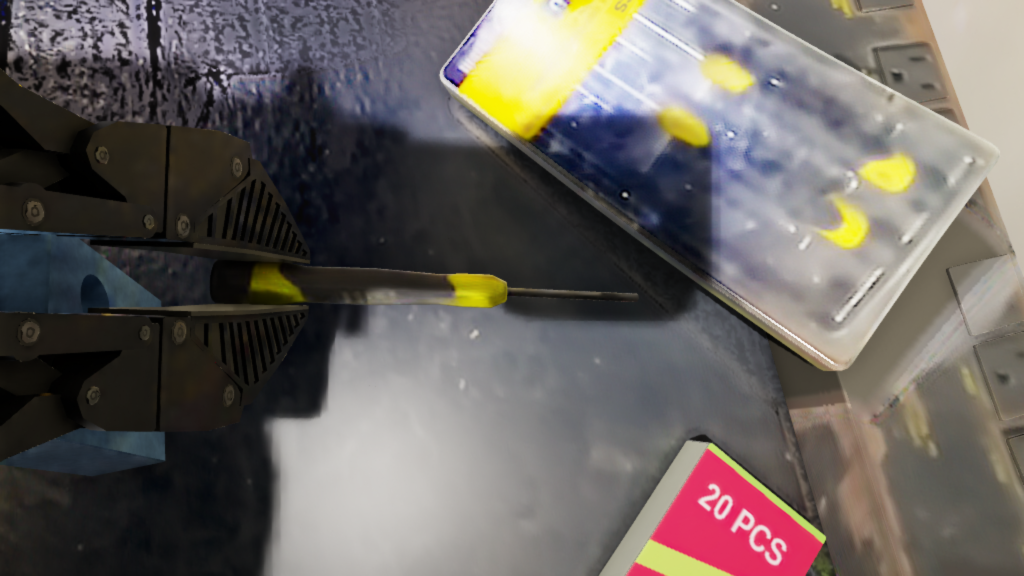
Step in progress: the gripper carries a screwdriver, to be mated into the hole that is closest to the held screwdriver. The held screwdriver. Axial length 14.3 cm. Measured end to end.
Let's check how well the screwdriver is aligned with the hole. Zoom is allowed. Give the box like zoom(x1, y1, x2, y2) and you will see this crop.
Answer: zoom(0, 70, 470, 540)
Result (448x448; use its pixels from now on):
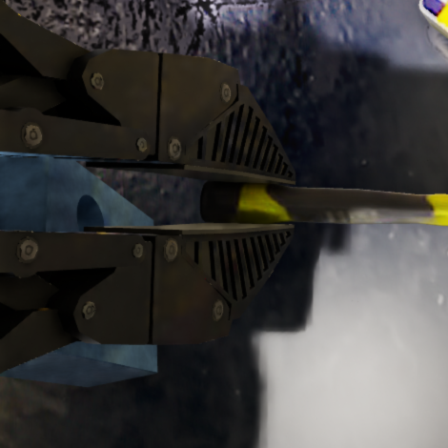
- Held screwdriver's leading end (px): [206, 201]
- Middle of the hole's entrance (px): [90, 221]
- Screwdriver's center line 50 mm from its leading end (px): [356, 207]
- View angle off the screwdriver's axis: 73°
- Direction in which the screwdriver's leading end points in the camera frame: [-0.99, -0.04, -0.16]
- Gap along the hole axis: 36.4 mm
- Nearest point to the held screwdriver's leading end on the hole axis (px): [206, 202]
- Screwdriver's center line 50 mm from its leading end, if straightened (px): [354, 177]
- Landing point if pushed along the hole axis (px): [90, 219]
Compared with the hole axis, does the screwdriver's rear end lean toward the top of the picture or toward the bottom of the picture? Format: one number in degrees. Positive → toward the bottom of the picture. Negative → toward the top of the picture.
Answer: 12
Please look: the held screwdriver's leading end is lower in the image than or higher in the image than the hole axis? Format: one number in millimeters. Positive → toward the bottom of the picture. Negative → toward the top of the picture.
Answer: -0.5
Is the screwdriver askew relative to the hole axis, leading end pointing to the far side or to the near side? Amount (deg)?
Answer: Far side, 1°
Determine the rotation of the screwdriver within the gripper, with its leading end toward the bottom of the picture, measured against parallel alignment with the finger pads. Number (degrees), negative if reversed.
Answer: 0
